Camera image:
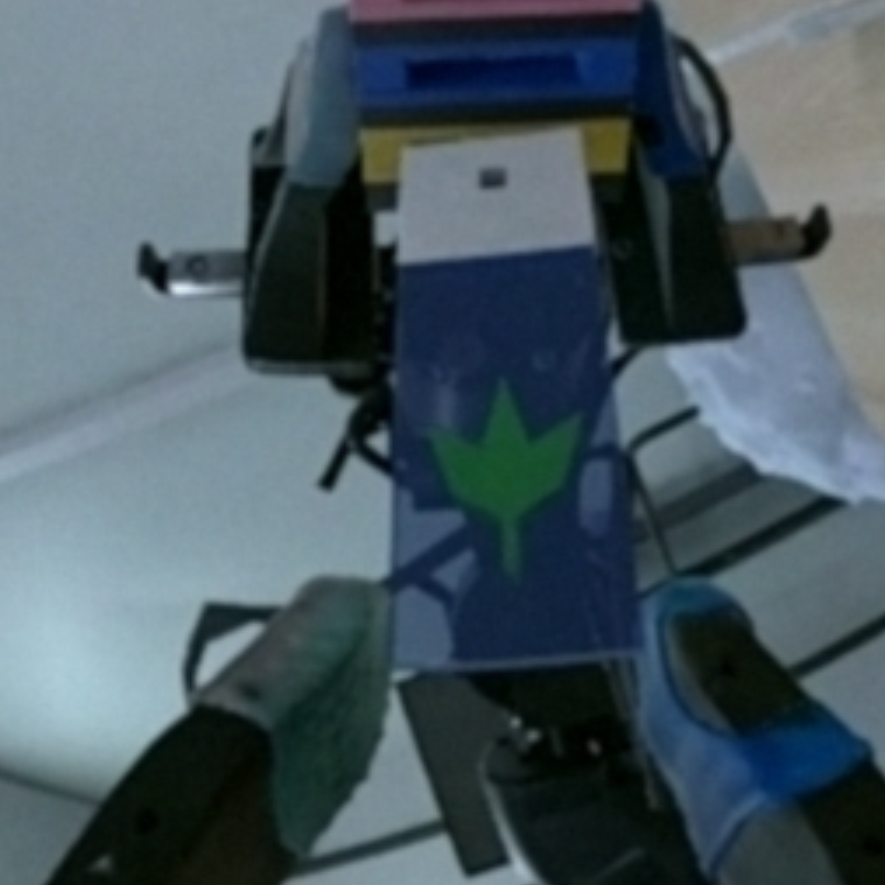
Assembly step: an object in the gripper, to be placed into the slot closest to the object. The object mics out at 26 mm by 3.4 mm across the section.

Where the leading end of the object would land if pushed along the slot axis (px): (485, 87)

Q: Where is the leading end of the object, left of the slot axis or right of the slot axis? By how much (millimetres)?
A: Left, 2.1 mm

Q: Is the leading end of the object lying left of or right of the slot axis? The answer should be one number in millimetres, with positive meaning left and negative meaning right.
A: 2.1
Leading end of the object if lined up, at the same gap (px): (504, 129)
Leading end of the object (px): (492, 144)

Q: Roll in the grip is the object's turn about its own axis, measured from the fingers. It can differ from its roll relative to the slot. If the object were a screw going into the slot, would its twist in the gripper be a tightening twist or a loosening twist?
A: It would be a loosening twist of 5.7 degrees.

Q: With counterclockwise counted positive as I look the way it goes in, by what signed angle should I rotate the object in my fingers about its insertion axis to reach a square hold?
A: -5.7°
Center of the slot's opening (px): (497, 71)

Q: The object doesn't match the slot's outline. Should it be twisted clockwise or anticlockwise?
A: clockwise

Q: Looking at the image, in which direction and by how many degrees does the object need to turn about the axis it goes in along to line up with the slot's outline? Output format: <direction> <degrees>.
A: clockwise 7.5
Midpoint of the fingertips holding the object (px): (519, 551)

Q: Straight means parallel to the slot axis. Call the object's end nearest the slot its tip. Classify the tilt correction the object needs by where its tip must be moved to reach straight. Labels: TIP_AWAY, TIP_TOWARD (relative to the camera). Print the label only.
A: TIP_AWAY

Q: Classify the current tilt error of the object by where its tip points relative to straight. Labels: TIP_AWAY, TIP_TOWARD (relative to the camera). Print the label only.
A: TIP_TOWARD
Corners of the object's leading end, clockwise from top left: (402, 146), (579, 126), (581, 143), (406, 162)
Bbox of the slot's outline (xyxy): [410, 55, 585, 87]
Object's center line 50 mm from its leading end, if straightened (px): (522, 426)

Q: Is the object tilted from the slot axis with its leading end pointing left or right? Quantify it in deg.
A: Right, 2.3 deg
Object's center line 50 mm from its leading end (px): (507, 449)

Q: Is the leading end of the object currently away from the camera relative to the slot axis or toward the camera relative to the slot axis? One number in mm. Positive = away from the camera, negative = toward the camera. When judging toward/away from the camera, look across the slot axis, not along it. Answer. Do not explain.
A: 2.6
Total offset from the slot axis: 3.4 mm
